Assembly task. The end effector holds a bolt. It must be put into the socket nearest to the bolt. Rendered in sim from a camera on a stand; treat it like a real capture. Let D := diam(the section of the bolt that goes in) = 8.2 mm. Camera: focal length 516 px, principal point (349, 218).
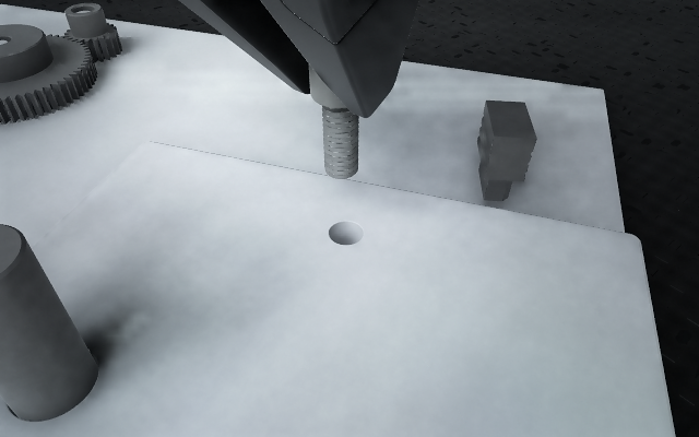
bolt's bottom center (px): (341, 168)
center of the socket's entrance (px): (346, 232)
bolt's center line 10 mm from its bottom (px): (340, 133)
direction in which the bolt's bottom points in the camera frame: [0.00, 0.73, 0.68]
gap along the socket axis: 19.2 mm
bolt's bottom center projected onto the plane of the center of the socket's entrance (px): (341, 226)
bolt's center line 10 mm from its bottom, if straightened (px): (341, 133)

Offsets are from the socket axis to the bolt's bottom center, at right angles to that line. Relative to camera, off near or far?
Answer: Far

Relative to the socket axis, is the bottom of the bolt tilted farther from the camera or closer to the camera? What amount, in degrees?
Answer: 1.0 degrees farther

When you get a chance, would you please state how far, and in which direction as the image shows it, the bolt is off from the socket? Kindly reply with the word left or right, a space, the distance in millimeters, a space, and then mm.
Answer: left 1.3 mm

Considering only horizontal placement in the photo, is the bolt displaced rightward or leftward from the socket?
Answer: It's displaced leftward.
